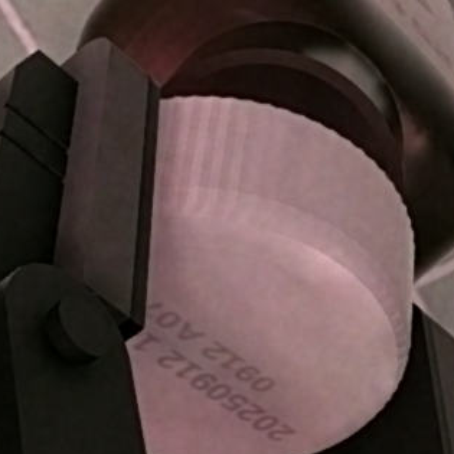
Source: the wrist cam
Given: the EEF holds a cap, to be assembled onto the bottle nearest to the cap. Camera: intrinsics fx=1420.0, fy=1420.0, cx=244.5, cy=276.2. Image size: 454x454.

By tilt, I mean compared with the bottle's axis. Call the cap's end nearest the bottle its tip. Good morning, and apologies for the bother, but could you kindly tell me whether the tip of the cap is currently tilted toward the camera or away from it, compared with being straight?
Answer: Toward
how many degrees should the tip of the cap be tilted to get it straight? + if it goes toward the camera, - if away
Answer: -26.4°
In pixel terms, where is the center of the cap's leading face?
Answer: [219, 243]
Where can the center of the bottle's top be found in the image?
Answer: [261, 190]
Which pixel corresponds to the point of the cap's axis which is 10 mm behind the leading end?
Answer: [209, 312]
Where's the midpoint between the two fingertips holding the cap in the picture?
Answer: [221, 273]
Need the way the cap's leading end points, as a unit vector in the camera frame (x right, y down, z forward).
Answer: [0.09, -0.73, 0.68]
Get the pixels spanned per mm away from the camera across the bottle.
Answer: 7.9
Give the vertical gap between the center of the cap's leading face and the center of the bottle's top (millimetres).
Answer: 21.0
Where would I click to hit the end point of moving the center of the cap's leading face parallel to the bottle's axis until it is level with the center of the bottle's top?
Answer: [240, 189]
